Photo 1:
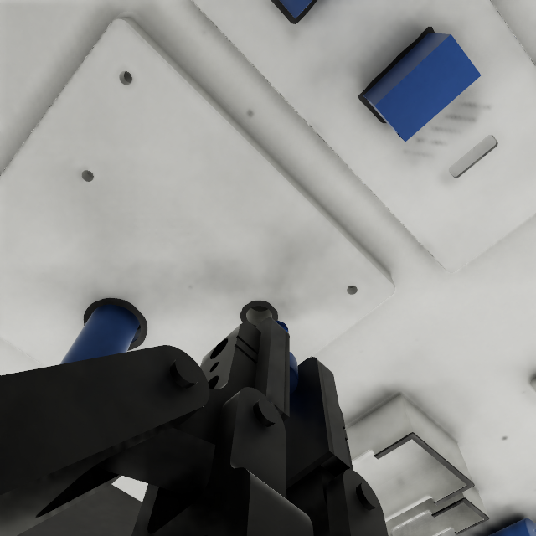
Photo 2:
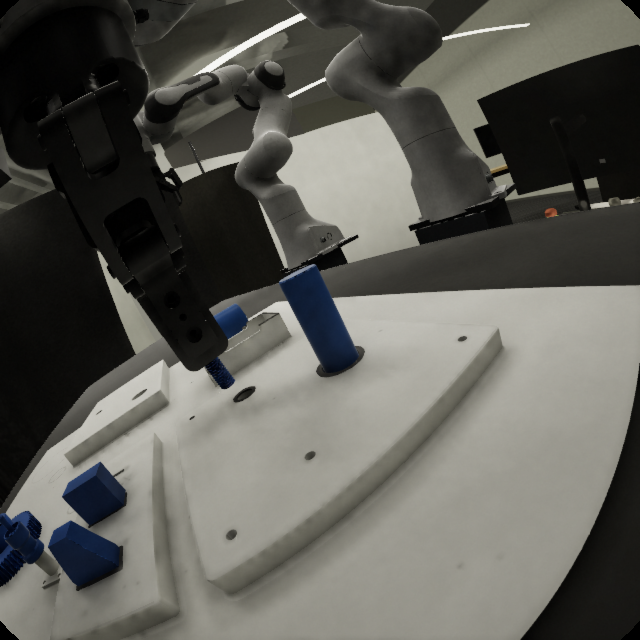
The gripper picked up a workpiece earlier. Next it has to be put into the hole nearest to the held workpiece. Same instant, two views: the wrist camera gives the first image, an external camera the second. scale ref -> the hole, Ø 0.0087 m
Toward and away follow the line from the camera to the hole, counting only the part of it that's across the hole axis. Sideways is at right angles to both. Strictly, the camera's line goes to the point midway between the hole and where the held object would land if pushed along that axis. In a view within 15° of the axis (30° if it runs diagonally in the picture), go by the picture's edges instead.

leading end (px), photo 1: (276, 330)
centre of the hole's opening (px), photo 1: (259, 316)
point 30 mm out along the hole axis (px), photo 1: (254, 377)
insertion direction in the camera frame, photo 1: [0.02, -0.47, 0.88]
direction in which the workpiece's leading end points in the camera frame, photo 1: [0.02, -0.37, 0.93]
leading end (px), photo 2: (228, 384)
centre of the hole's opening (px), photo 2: (244, 394)
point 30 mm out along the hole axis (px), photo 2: (211, 340)
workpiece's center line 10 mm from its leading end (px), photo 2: (216, 368)
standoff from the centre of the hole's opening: 7 mm
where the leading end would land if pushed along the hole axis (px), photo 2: (235, 395)
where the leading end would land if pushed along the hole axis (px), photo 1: (276, 318)
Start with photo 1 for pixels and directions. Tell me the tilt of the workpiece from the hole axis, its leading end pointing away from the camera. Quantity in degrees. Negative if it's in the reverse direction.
+6.7
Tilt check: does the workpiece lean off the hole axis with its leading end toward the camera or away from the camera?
away
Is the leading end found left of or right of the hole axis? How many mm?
right, 6 mm
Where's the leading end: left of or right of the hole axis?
right
